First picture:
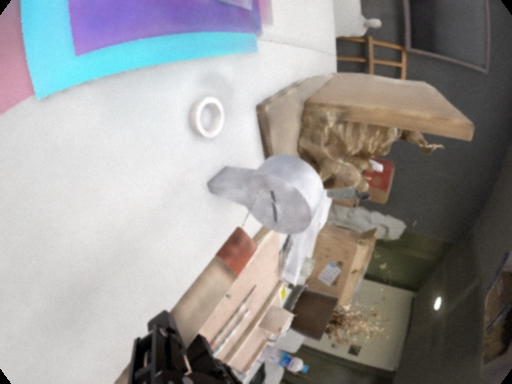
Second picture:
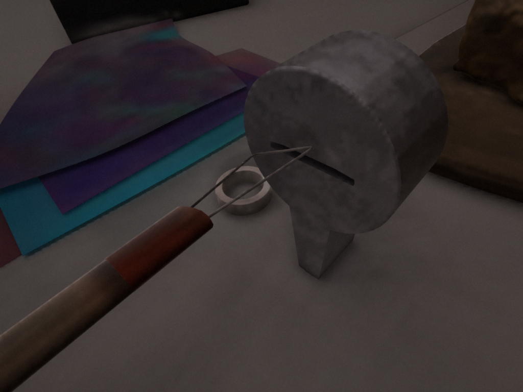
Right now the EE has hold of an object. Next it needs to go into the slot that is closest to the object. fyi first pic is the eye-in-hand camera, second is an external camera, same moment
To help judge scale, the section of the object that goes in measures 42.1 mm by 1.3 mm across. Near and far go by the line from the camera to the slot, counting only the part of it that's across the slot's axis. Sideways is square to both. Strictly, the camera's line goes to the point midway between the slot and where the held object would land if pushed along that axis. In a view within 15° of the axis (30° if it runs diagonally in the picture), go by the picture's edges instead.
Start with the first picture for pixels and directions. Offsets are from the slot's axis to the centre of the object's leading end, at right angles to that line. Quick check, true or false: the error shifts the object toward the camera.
True
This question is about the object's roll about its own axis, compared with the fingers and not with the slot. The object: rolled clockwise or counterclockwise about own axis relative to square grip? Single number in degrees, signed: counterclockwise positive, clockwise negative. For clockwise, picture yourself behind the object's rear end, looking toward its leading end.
7
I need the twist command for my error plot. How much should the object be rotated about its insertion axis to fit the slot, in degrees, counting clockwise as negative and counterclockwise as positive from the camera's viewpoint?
-29°
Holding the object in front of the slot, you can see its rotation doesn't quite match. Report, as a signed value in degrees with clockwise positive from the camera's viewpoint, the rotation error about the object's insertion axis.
-29 degrees
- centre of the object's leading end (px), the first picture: (273, 201)
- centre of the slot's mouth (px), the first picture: (274, 207)
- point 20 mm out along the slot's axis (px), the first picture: (265, 220)
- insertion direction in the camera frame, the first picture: [0.51, -0.60, 0.62]
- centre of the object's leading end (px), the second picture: (281, 150)
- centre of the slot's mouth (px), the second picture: (308, 160)
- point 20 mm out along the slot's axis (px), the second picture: (278, 186)
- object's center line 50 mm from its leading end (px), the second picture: (194, 218)
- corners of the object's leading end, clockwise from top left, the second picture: (254, 153), (314, 145), (315, 147), (255, 154)
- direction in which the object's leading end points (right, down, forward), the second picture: [0.67, -0.57, 0.47]
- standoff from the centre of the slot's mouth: 3.8 mm
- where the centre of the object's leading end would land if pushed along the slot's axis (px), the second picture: (286, 146)
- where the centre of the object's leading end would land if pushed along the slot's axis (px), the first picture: (275, 199)
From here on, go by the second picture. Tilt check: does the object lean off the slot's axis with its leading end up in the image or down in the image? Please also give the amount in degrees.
0°
